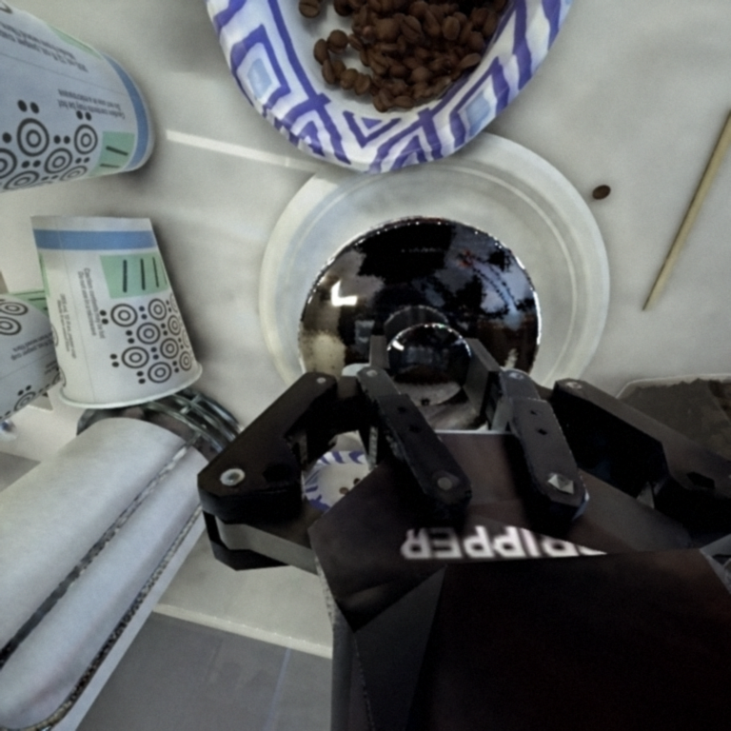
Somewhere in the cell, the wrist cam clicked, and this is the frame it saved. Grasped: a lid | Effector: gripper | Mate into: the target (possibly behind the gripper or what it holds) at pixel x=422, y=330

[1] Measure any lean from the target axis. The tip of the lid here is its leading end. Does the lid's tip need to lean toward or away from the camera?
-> It needs to lean toward the camera.
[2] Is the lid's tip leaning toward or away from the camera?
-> It's leaning away from the camera.
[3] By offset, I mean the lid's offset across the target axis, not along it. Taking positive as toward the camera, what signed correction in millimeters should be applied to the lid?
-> -9.2 mm
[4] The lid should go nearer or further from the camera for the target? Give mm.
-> Further, 9.2 mm.
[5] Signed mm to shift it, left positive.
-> -4.8 mm
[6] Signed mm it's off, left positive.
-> 4.8 mm
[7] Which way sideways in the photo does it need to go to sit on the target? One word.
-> right
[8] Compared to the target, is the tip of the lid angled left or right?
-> Left.
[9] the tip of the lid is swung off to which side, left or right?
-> left
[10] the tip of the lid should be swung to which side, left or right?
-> right
